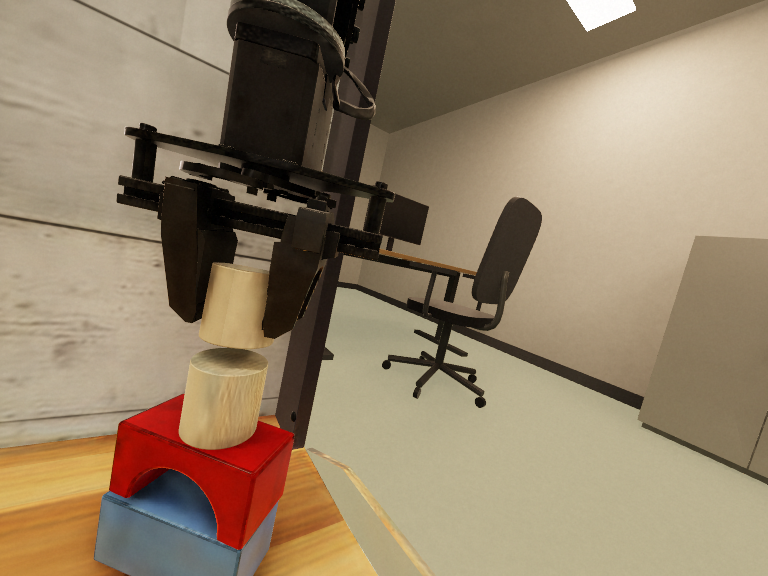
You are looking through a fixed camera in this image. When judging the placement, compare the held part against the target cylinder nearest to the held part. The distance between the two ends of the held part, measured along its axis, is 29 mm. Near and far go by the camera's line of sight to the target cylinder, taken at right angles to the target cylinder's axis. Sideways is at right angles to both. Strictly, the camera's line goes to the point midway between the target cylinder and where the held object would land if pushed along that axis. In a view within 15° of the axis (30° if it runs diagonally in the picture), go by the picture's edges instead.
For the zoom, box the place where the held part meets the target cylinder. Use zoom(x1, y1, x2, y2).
zoom(190, 230, 340, 380)
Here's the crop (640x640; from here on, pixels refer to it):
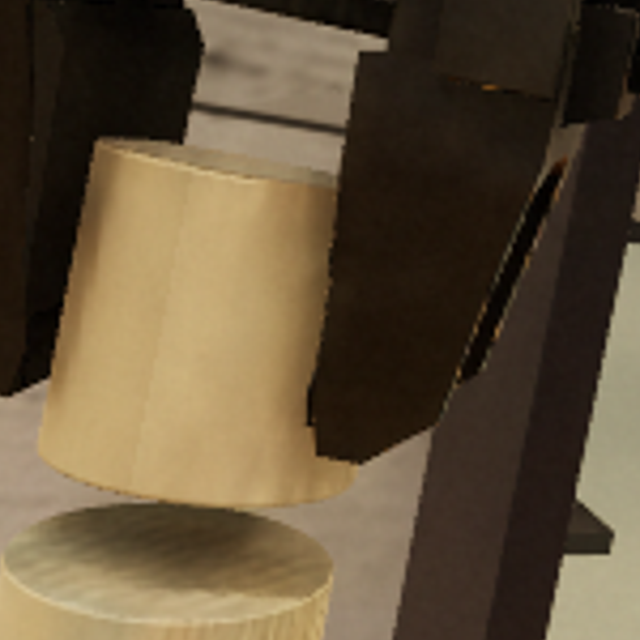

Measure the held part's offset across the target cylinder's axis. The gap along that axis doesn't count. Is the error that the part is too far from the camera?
Yes

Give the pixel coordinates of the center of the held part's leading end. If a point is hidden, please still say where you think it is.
[203, 463]

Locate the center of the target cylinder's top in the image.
[177, 553]

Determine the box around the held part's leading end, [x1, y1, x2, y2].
[35, 423, 355, 510]

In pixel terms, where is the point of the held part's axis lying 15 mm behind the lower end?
[233, 313]

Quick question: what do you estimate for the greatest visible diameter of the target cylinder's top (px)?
331

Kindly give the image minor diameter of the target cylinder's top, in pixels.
118

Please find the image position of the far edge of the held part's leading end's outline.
[209, 426]

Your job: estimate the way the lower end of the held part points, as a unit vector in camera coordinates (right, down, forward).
[-0.21, 0.98, 0.04]

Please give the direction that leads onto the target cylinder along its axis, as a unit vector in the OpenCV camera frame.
[-0.21, 0.97, 0.10]

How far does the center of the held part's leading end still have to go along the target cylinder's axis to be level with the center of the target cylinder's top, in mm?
7.3 mm

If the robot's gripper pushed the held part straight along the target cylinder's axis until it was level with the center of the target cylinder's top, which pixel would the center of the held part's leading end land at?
[191, 534]
